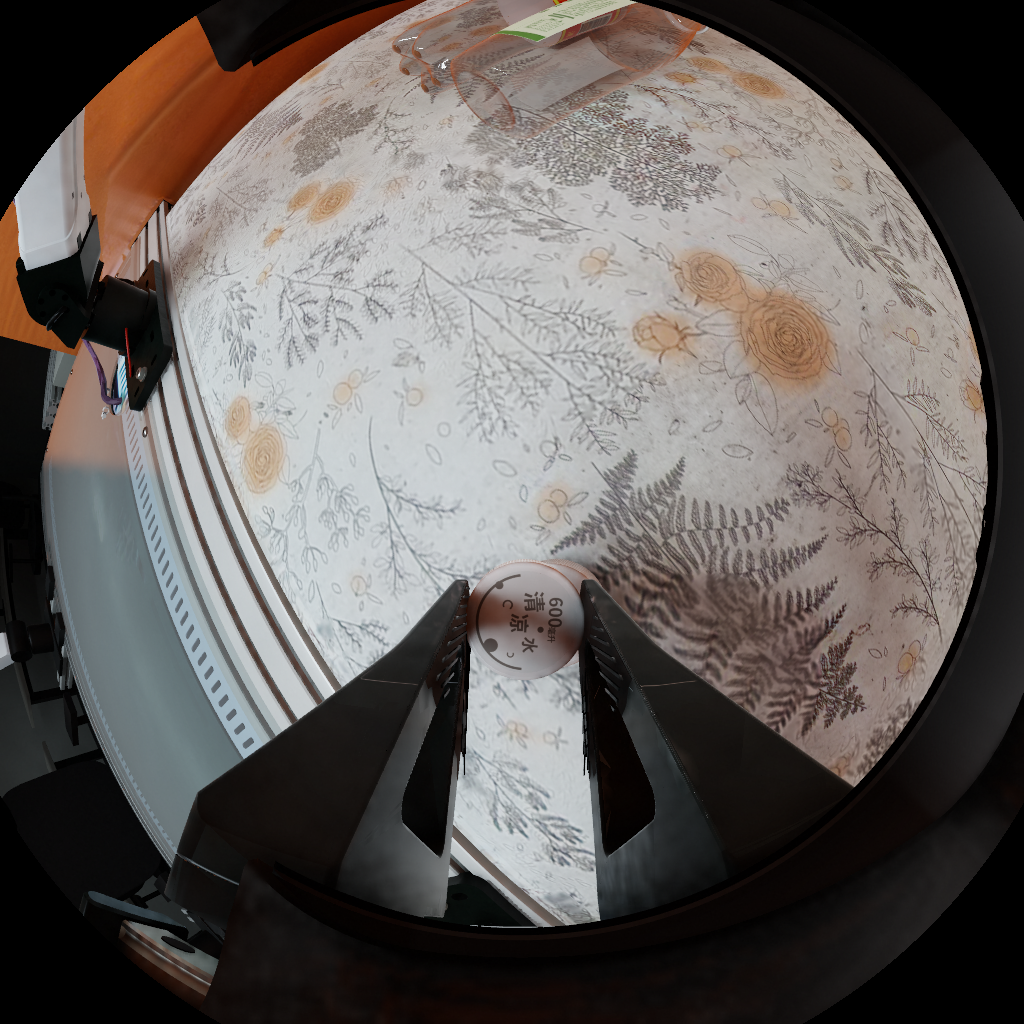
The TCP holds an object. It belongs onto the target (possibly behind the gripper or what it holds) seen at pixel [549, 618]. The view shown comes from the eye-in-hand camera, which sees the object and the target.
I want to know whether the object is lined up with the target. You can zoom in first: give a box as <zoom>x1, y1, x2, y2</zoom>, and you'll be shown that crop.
<zoom>430, 450, 690, 710</zoom>
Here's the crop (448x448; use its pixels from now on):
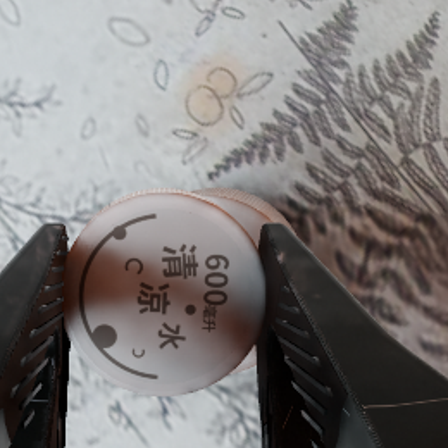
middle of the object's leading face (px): (162, 282)
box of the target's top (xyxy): [115, 196, 300, 377]
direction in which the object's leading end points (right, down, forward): [0.01, 0.11, 0.99]
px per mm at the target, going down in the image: 4.8
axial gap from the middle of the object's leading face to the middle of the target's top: 33.9 mm
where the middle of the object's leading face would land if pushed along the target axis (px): (201, 247)
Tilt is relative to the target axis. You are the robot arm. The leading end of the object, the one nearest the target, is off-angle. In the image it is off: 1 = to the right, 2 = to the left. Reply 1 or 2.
2
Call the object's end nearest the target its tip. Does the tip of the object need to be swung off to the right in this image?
Yes.
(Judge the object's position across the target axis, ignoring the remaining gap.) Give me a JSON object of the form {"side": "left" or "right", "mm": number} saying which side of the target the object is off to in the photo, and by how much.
{"side": "left", "mm": 1.0}
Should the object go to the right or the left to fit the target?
It should go to the right.
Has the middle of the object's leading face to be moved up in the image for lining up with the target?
no
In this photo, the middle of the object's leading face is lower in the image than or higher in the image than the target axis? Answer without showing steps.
higher
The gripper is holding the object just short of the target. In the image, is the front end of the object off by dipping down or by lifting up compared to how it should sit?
down
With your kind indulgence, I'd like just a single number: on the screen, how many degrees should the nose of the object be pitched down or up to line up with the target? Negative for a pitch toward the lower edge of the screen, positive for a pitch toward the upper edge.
+4°
